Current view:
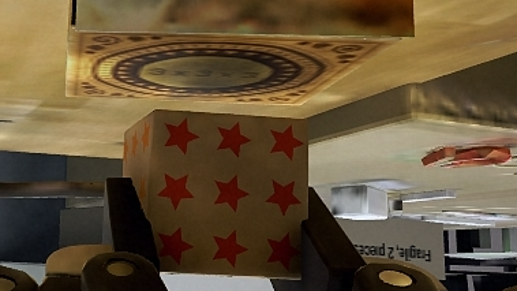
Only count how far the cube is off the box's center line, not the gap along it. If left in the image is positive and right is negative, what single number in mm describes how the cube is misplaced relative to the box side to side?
-1.0 mm
